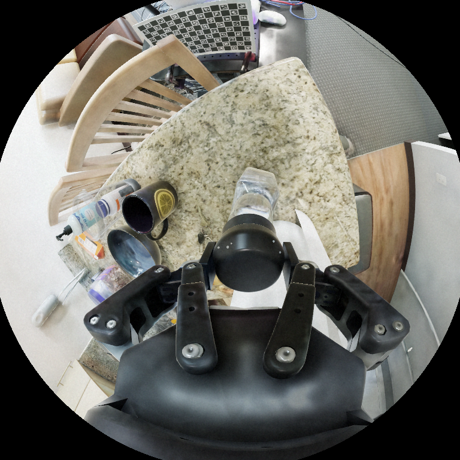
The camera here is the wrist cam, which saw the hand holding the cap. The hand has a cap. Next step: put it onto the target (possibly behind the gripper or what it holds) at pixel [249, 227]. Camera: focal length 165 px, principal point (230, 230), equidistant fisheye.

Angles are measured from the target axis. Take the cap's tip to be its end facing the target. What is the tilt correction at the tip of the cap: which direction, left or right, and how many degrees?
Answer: Right, 5.9°

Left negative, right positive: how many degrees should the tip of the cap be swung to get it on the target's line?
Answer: 5.9°

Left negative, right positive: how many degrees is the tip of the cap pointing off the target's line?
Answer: -5.9°

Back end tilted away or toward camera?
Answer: away
